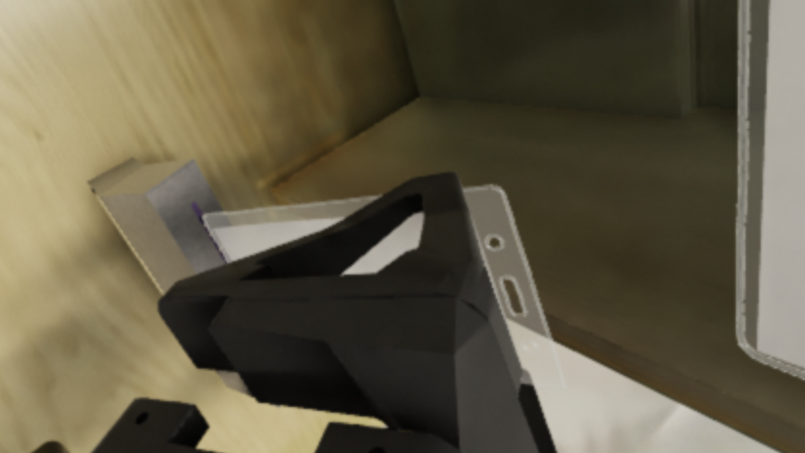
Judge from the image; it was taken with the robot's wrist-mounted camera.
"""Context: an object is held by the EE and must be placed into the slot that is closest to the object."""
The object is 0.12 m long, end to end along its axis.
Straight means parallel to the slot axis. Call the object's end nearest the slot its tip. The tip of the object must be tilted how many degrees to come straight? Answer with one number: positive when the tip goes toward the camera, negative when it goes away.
-4°

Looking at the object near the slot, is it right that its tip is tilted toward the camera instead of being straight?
Yes

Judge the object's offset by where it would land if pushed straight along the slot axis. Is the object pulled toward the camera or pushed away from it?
pulled

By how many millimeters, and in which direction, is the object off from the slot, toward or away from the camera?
3.5 mm toward the camera

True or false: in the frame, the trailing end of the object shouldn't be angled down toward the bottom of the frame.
False

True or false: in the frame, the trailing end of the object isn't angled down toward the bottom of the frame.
True

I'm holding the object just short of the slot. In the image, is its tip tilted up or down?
Down
